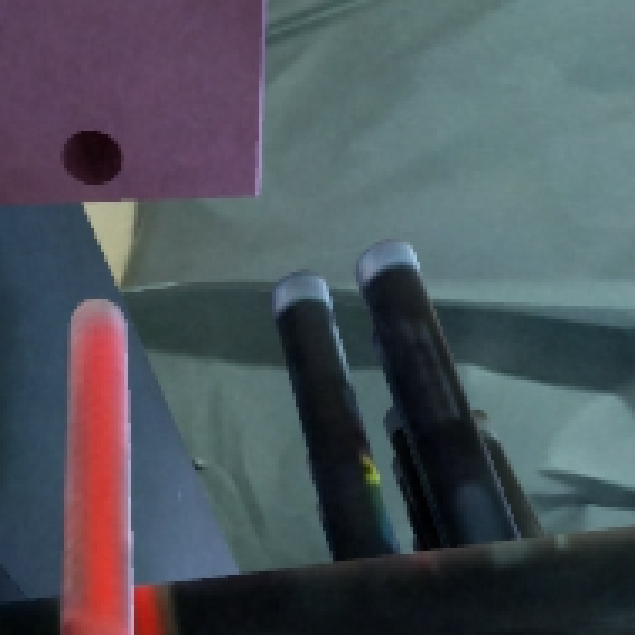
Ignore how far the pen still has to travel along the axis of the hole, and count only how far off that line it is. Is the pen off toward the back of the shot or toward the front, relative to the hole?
Toward the front

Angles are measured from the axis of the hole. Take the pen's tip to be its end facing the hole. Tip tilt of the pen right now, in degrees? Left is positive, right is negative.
+4°

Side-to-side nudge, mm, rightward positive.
-2.9 mm

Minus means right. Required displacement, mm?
2.9 mm
